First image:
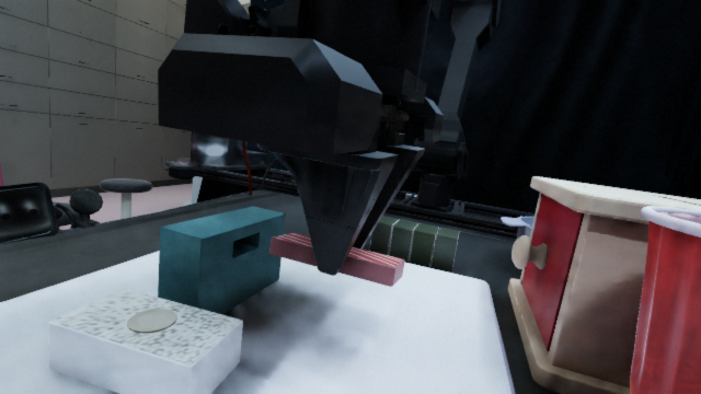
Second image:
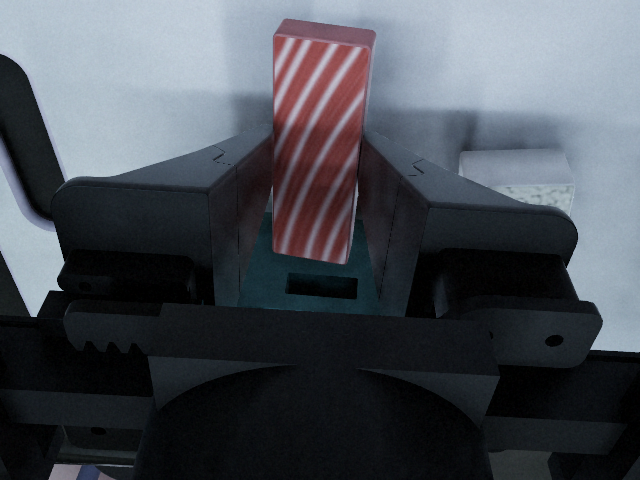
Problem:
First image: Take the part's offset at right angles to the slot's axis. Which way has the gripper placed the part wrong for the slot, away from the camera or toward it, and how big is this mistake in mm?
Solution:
Away from the camera, 1 mm.
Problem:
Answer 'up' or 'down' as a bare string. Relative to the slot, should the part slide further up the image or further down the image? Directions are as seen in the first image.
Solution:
down
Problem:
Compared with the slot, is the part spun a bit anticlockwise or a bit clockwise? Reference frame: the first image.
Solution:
clockwise
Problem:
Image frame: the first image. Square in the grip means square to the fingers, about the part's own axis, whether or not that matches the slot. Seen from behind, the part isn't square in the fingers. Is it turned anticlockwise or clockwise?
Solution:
clockwise
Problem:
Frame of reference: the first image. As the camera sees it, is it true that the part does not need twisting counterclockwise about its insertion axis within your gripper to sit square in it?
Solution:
No
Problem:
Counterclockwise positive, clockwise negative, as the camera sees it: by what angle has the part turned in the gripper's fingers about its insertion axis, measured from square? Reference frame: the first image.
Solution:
-10°
